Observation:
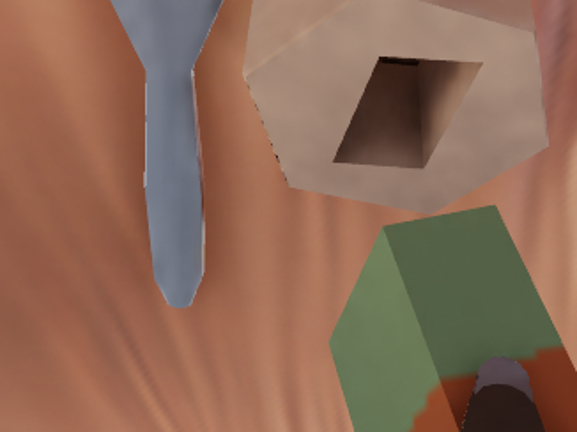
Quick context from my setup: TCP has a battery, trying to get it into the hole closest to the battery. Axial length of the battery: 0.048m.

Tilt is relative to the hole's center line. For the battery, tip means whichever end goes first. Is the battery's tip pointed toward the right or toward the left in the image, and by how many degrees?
Toward the left, 15°
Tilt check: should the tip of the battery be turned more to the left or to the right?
right
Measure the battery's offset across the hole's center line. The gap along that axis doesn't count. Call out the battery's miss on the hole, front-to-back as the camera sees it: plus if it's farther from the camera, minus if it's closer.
-2 mm
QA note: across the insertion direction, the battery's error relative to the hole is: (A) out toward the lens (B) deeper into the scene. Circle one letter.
A
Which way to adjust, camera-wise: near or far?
Far.
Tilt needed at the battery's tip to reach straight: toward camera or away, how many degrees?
Away, 2°
